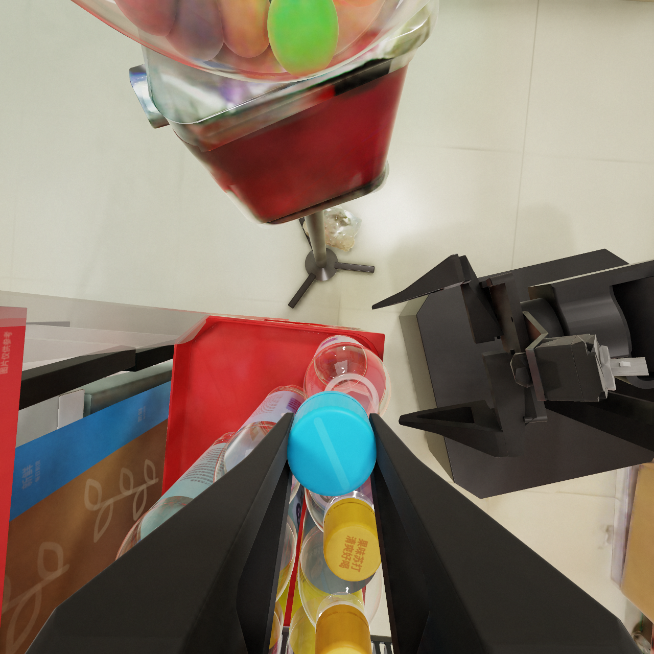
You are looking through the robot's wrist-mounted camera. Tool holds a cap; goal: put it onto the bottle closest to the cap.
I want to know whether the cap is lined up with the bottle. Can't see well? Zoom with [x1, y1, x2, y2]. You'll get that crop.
[250, 330, 410, 490]
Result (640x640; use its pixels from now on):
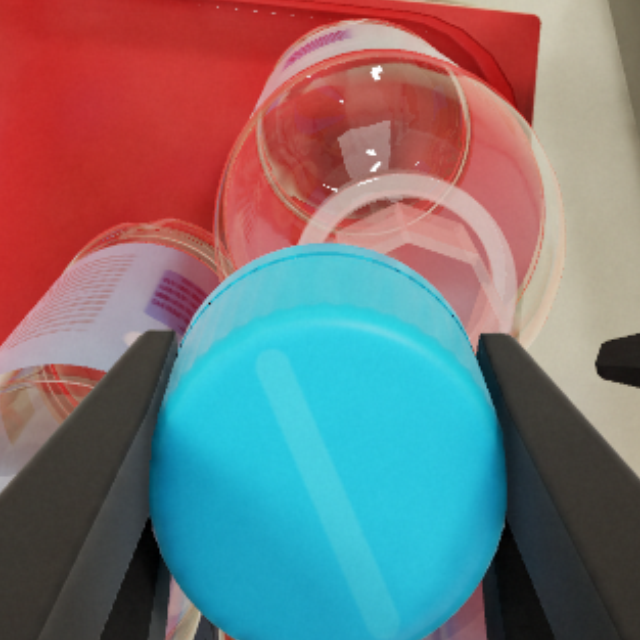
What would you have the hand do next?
Move the cap 10.3 mm to the right and 4.7 mm away from the viewer. Then push it straight on.
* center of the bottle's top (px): (413, 328)
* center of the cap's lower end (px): (325, 396)
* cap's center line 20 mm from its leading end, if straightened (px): (326, 491)
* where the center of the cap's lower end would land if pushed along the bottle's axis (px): (325, 301)
